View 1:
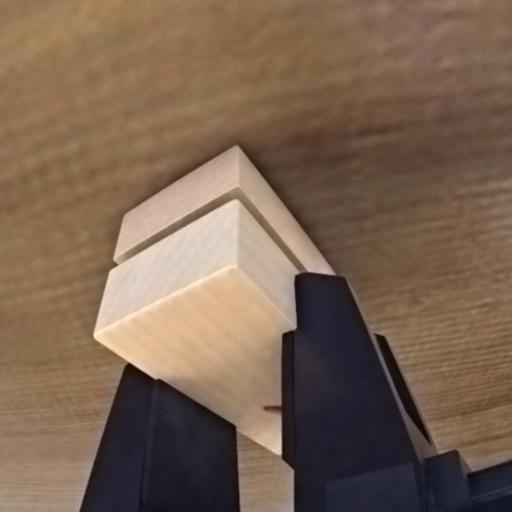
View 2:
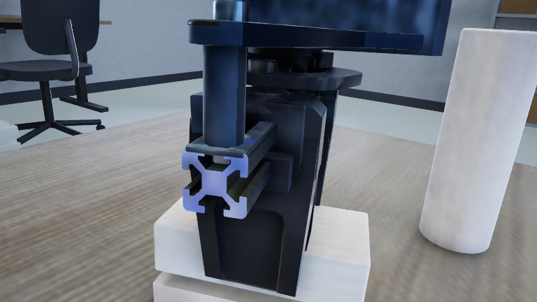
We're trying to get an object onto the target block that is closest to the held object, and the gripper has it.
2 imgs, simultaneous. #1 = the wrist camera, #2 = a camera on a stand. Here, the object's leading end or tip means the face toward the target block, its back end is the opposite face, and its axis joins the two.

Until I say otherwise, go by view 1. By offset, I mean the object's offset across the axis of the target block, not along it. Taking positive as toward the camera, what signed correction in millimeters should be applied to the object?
-1.9 mm
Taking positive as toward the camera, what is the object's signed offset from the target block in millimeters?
+1.9 mm
